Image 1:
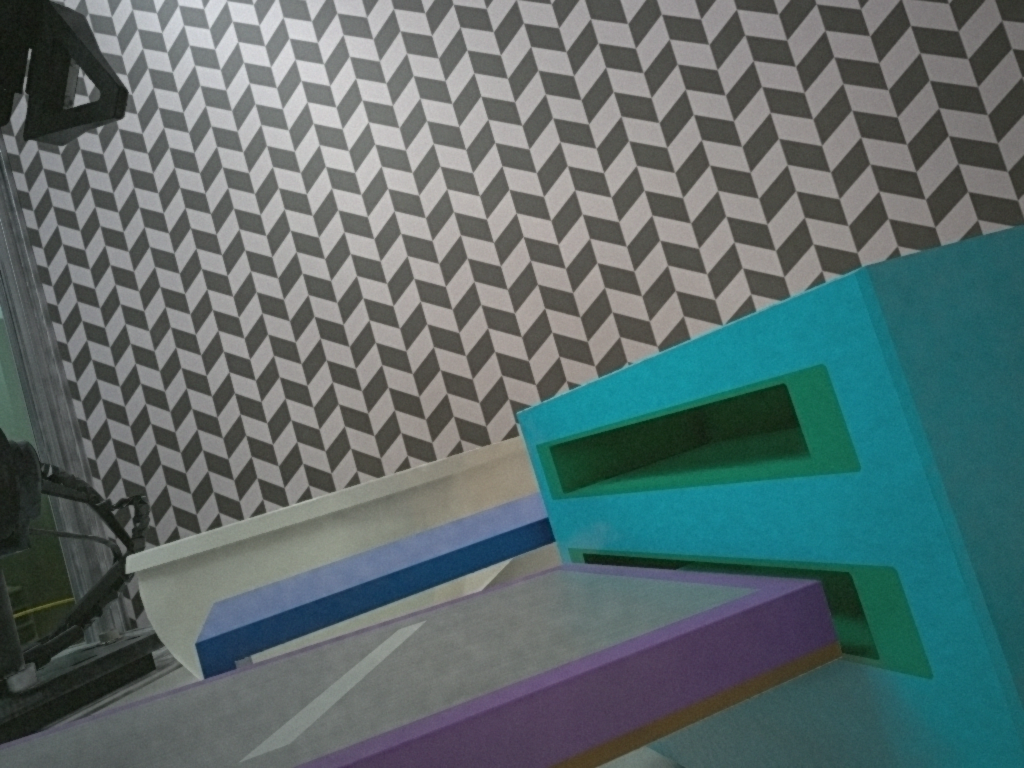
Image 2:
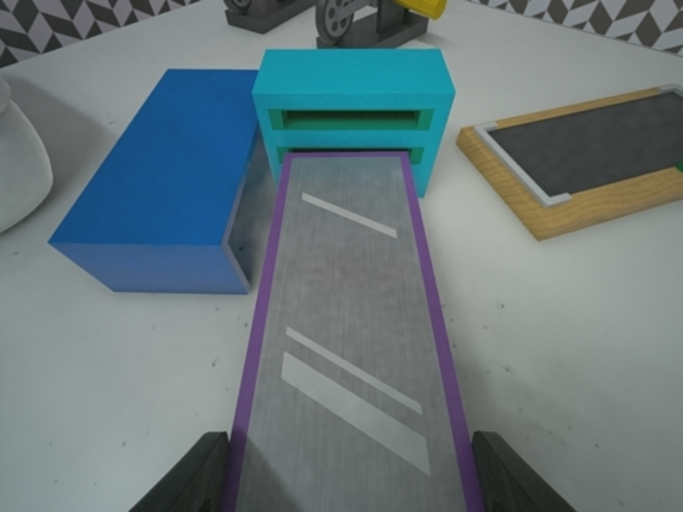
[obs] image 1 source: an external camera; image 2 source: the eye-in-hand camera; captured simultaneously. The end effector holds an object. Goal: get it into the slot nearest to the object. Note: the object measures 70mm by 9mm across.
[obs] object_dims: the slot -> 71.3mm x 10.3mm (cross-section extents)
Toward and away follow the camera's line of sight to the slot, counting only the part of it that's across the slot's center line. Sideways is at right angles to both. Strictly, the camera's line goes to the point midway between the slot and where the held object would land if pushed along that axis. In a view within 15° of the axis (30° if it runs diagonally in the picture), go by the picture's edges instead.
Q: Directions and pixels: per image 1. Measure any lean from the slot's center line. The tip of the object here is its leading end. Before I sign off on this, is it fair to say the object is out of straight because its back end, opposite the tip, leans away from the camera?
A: No
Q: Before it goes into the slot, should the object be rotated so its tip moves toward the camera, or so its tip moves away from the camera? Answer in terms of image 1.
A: It should be rotated so its tip moves toward the camera.
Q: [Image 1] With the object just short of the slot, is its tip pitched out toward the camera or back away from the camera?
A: Back away from the camera
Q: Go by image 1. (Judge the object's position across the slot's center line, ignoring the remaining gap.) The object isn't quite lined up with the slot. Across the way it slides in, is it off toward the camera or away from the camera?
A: away
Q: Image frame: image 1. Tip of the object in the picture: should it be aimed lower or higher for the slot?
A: higher
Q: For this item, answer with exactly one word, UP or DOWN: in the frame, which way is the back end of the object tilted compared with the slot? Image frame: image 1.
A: UP
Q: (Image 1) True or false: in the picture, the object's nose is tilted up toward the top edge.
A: False
